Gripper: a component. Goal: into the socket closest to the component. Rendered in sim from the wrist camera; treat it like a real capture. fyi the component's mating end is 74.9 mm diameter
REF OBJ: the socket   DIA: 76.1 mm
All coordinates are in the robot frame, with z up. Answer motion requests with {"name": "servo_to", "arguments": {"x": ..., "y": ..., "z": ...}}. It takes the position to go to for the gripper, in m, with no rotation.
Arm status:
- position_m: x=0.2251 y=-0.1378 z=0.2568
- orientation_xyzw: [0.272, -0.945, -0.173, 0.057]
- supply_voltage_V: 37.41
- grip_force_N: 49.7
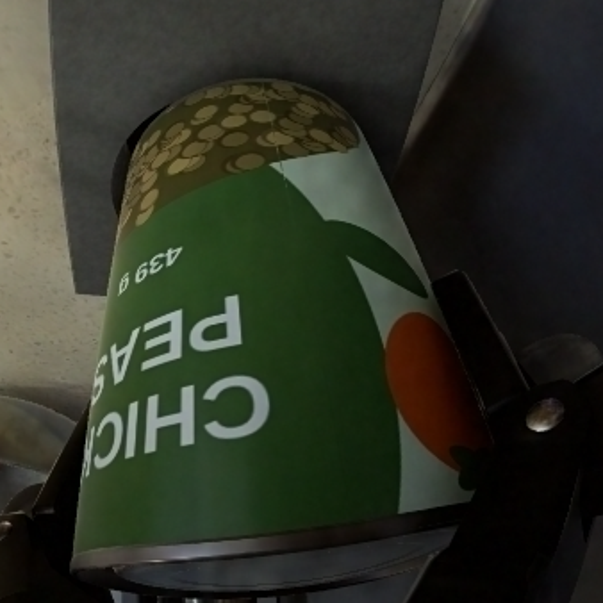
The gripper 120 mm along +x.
{"name": "servo_to", "arguments": {"x": 0.3451, "y": -0.1378, "z": 0.2568}}
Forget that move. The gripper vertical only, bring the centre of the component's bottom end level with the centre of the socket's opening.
{"name": "servo_to", "arguments": {"x": 0.2251, "y": -0.1378, "z": 0.2542}}
